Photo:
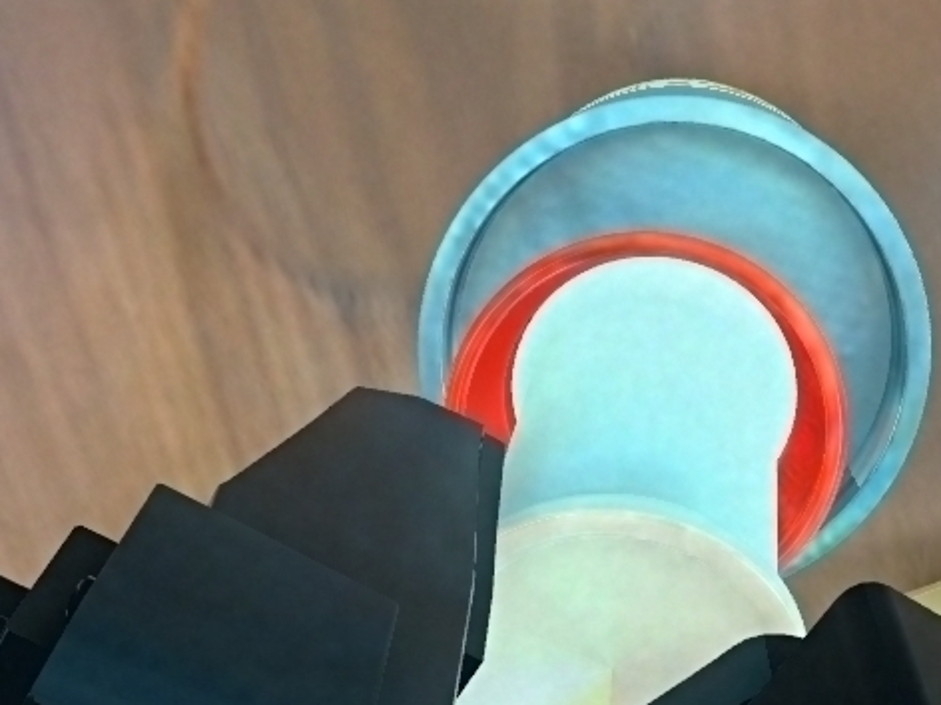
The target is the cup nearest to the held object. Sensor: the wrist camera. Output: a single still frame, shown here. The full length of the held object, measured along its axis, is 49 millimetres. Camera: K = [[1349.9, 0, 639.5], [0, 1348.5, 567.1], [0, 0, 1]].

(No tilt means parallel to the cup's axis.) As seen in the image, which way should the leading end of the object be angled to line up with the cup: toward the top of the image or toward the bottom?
bottom
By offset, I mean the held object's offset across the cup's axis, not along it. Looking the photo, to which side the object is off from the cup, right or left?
Right
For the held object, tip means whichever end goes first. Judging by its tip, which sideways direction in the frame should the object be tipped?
Left
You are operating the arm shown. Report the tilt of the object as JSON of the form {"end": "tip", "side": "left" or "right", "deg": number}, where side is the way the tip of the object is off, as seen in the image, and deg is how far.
{"end": "tip", "side": "right", "deg": 2}
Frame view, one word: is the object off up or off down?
up
